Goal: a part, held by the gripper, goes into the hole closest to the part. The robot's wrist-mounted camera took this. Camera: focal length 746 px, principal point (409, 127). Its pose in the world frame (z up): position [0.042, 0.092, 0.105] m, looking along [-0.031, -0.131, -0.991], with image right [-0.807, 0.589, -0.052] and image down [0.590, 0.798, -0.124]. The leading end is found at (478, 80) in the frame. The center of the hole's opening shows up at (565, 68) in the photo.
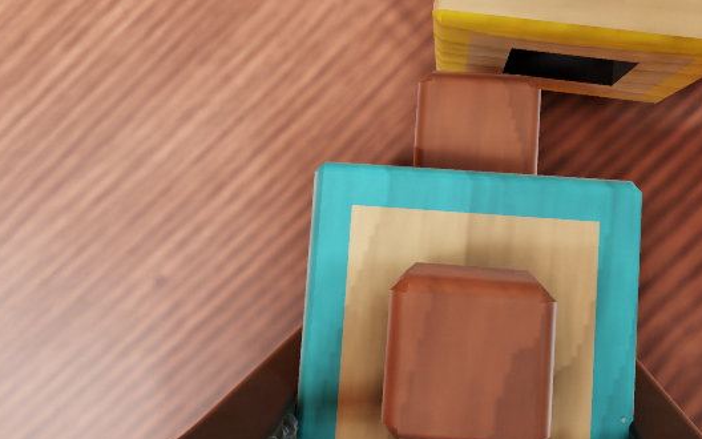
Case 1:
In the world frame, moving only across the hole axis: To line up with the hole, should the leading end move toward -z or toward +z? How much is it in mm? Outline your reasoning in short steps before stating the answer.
Move to the right ≈ 9.9 mm, along [-0.72, 0.69, 0.07]
Move away from the viewer ≈ 2.0 mm, along [-0.05, 0.05, -1.00]
z: 9.9 × 0.07 + 2.0 × -1.0 = -1.3 mm
=> 1.3 mm -z
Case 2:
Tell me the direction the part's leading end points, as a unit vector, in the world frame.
[-0.64, -0.77, 0.03]
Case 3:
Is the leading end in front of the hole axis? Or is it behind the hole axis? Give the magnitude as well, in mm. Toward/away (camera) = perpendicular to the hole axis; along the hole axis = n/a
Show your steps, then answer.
Leading end at (478, 80), hole at (565, 68)
Gap along the axis ≈ 2.9 mm
Pushed straight in, it lands at (481, 56)
Its miss has a component of 3.8 px toward the viewer
Scale that way ≈ 1.86 px/mm
Offset = 3.8 / 1.86 = 2.0 mm
=> 2.0 mm in front
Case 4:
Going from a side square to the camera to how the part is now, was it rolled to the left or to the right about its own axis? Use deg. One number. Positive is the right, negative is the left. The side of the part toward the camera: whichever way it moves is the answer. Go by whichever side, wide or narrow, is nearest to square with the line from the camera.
+1
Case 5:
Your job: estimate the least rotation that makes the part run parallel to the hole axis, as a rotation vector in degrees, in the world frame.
[1, -1, -4]
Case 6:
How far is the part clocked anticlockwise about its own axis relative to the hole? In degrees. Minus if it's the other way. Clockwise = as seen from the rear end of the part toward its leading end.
+1
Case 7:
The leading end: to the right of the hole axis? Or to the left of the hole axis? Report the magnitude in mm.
9.9 mm left
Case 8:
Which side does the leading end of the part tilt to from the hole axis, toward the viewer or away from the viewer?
toward
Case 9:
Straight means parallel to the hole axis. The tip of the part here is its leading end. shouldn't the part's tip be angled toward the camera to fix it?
no
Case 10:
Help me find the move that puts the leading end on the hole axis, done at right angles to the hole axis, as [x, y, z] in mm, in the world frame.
[-7.2, 6.9, -1.3]
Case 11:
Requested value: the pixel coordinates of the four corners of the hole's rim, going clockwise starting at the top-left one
(510, 48), (640, 63), (611, 86), (501, 73)
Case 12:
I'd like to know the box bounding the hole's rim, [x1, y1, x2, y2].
[501, 48, 640, 86]
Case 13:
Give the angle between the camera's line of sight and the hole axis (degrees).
78
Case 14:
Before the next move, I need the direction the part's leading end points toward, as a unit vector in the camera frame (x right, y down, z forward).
[0.07, -0.99, 0.09]
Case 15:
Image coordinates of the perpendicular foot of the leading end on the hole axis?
(562, 92)
